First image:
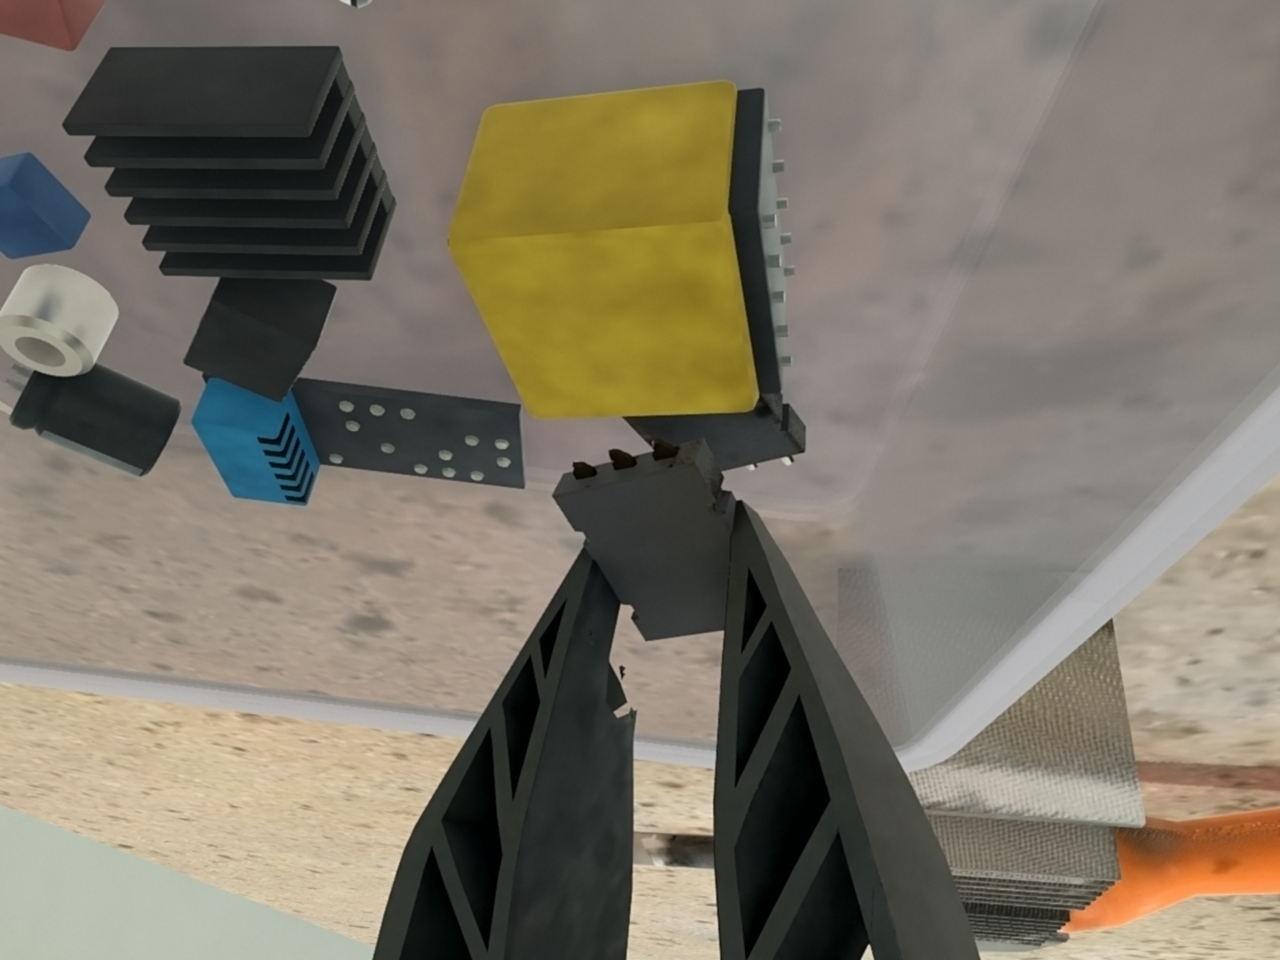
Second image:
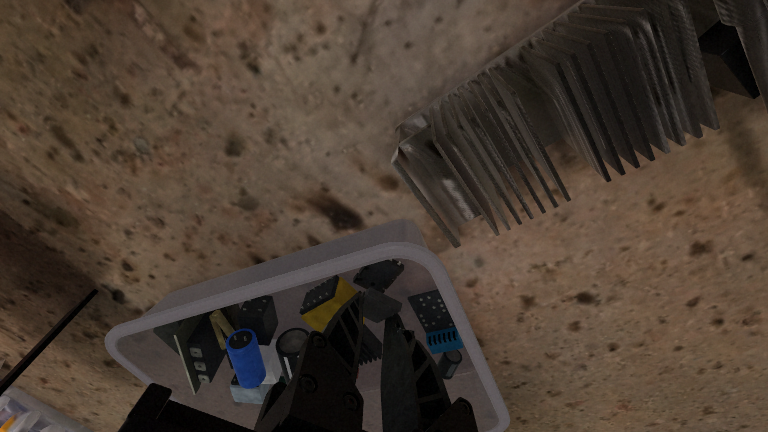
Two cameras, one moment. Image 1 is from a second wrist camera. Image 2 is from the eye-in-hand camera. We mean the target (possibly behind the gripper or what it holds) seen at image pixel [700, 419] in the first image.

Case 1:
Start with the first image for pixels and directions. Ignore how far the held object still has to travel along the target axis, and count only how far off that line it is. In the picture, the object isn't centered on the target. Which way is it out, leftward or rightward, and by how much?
Leftward, 1.6 mm
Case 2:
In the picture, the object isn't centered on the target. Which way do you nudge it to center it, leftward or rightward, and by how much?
Rightward, 1.6 mm
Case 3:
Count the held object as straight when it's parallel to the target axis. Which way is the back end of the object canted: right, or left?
It's canted left.
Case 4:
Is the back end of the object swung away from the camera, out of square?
No
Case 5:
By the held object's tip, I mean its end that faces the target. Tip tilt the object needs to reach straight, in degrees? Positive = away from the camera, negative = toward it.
-18°
